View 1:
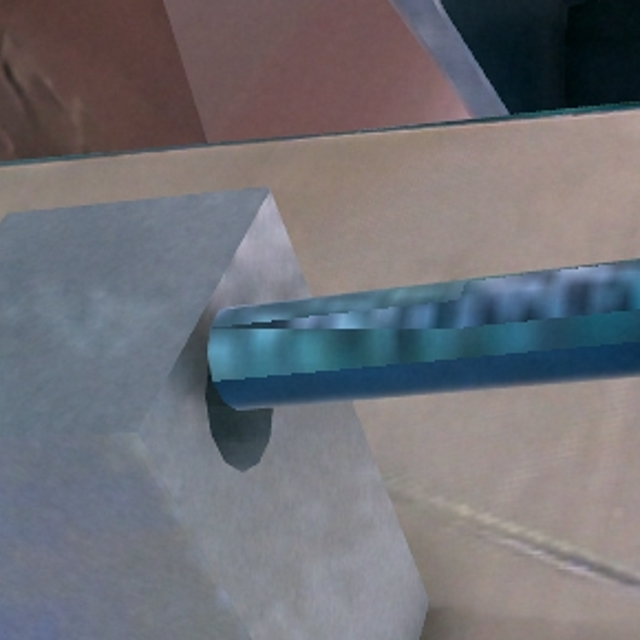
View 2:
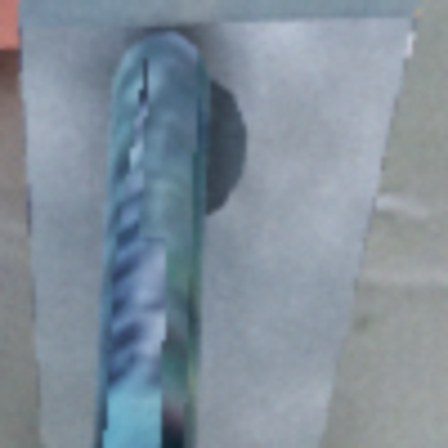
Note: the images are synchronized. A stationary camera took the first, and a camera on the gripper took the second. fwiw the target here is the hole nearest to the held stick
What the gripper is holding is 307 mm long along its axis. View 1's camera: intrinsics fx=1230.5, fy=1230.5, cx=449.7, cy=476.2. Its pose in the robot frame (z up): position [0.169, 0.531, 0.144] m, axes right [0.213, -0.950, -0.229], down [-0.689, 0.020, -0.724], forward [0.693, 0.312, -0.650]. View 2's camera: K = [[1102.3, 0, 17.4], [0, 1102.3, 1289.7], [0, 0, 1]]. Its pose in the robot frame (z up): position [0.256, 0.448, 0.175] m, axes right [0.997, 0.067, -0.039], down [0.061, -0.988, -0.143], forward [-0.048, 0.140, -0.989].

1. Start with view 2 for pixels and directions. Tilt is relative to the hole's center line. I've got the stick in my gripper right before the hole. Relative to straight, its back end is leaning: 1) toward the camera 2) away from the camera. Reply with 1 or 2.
1
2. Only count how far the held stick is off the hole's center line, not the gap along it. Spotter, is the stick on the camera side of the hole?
Yes
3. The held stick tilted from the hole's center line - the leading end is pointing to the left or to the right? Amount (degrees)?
left, 1°
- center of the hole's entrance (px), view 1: [241, 400]
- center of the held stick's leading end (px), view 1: [234, 358]
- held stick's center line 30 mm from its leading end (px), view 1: [522, 329]
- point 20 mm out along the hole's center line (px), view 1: [418, 392]
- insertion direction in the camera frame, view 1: [-0.95, 0.02, 0.31]
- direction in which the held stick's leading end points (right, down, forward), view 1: [-0.94, 0.06, 0.33]
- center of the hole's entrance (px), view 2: [178, 154]
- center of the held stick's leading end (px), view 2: [160, 95]
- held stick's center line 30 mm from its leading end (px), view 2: [149, 330]
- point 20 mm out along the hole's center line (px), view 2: [170, 308]
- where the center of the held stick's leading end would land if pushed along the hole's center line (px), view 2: [161, 71]
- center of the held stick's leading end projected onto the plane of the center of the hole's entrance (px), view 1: [207, 360]
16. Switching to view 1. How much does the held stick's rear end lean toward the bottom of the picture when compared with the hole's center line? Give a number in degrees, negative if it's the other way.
-2
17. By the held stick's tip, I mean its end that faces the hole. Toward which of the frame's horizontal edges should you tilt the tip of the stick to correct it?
Toward the top edge
